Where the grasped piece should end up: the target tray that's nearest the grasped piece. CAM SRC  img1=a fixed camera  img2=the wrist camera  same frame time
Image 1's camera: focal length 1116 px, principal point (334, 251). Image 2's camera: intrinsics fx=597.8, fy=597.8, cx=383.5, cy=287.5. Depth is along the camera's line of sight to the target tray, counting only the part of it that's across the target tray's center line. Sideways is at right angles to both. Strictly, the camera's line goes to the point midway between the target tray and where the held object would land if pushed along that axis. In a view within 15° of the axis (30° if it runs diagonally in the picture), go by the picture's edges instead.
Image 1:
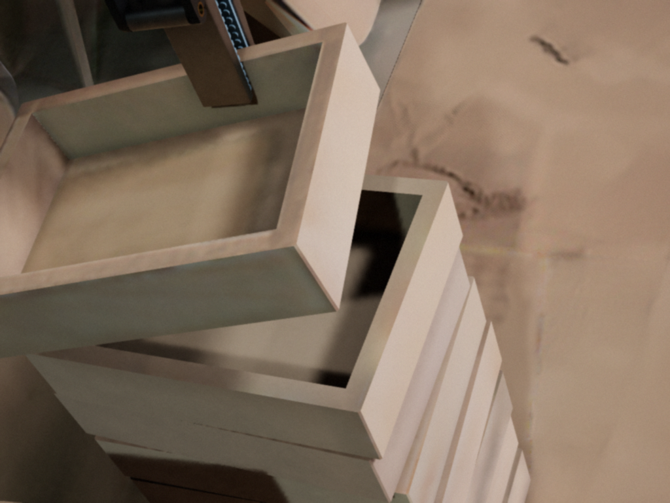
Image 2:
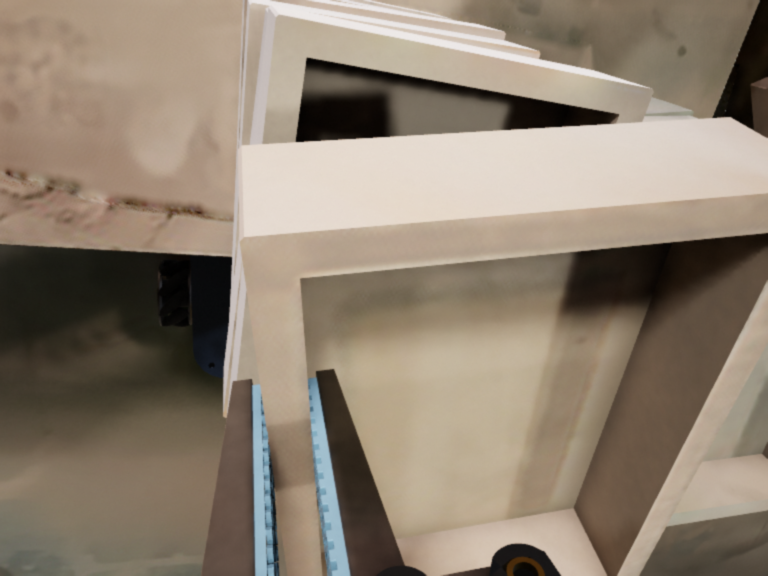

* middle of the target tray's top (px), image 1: (234, 266)
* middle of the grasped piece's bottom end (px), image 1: (182, 224)
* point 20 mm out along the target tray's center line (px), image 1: (220, 240)
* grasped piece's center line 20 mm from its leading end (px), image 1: (160, 194)
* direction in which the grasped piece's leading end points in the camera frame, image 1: [0.39, 0.63, 0.67]
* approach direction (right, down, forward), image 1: [0.26, 0.63, 0.73]
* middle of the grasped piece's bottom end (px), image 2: (465, 381)
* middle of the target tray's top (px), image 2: (421, 299)
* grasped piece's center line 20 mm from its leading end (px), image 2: (484, 427)
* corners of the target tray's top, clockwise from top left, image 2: (274, 11), (656, 88), (509, 471), (225, 476)
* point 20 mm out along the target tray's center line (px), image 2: (437, 327)
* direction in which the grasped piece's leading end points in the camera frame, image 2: [-0.20, -0.59, 0.78]
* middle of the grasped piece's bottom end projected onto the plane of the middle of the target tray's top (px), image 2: (432, 322)
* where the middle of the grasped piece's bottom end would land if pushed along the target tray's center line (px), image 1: (211, 275)

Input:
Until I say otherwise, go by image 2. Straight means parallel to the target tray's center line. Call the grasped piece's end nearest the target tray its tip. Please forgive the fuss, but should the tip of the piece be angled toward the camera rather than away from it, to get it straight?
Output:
No

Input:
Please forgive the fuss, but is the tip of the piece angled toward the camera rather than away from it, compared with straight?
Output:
Yes

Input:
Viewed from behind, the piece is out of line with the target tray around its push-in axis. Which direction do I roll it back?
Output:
Clockwise

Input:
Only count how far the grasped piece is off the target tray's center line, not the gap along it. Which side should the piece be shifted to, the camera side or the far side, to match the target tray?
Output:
The camera side, 12 mm.

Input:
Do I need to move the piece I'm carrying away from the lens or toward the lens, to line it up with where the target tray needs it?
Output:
I need to move it toward the lens.

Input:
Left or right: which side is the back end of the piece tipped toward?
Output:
Left

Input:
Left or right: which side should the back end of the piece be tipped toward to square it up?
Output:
Right

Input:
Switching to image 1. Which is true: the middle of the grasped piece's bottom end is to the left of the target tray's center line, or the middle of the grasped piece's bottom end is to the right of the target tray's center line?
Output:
left
